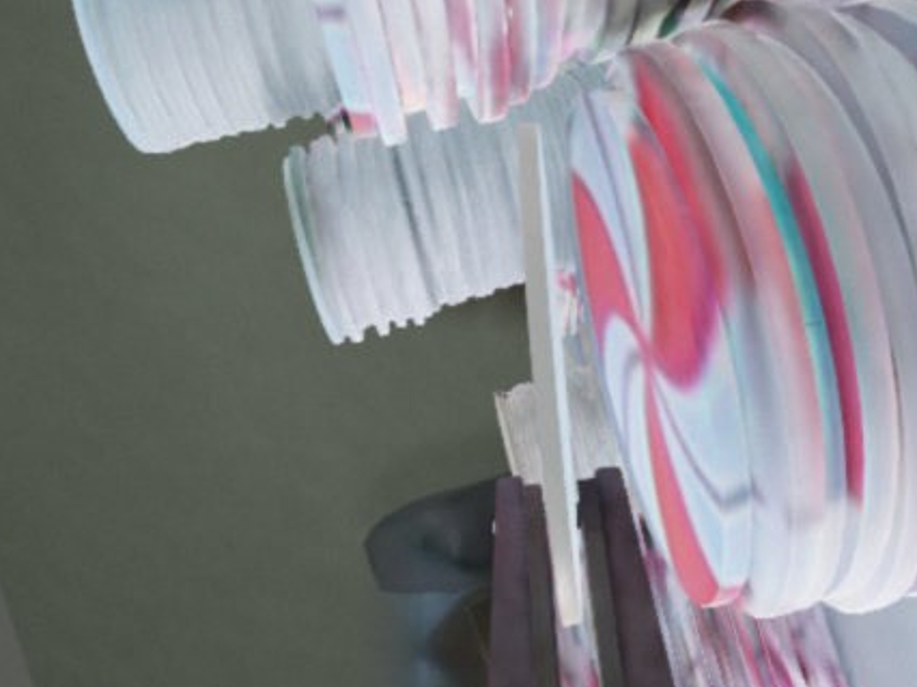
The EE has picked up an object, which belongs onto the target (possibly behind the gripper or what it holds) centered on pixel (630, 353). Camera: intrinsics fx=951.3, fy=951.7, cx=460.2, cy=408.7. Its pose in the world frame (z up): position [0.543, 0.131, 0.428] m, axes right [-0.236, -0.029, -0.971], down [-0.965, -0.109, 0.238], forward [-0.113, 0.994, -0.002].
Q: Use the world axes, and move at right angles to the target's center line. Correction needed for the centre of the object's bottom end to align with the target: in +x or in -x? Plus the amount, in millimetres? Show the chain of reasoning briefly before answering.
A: Move down in the image ≈ -0.8 mm, along [-0.99, -0.10, 0.00]
Move away from the camera ≈ -7.7 mm, along [-0.10, 0.99, 0.00]
x: -0.8 × -0.99 + -7.7 × -0.1 = 1.6 mm
Answer: +x, 1.6 mm

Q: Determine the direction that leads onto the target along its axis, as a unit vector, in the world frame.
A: [0.00, 0.00, -1.00]

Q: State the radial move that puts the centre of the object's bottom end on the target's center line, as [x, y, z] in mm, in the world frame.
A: [1.5, -7.5, 0.0]

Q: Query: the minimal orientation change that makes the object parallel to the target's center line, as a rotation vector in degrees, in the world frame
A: [8, -8, 0]

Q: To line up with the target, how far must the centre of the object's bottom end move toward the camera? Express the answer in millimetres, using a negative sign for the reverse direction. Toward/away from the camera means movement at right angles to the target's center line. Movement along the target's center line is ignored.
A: 7.7

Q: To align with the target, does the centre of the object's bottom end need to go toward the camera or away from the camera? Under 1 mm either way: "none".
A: toward

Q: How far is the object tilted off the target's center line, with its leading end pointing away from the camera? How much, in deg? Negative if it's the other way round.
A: -8

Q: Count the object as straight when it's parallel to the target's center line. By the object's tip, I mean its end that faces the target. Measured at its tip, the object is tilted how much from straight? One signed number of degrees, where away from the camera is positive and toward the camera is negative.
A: -8°
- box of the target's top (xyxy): [562, 89, 724, 607]
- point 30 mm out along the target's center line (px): (479, 390)
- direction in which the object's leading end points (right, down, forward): [0.99, -0.09, -0.13]
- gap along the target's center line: 13.0 mm
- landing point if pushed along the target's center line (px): (624, 359)
